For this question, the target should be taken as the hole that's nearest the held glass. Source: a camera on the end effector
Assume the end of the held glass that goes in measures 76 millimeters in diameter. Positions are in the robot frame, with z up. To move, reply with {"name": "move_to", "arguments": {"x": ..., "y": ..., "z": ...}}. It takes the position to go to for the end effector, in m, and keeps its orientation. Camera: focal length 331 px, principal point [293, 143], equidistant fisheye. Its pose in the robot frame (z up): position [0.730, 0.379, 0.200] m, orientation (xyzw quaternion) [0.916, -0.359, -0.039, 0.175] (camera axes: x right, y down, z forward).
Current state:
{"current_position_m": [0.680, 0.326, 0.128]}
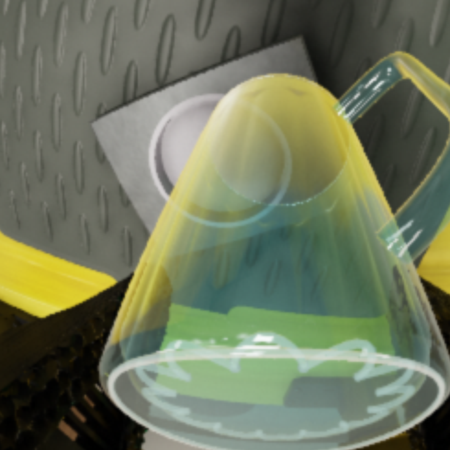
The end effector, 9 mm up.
{"name": "move_to", "arguments": {"x": 0.680, "y": 0.326, "z": 0.137}}
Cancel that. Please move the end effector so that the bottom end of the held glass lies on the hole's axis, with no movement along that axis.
{"name": "move_to", "arguments": {"x": 0.644, "y": 0.338, "z": 0.128}}
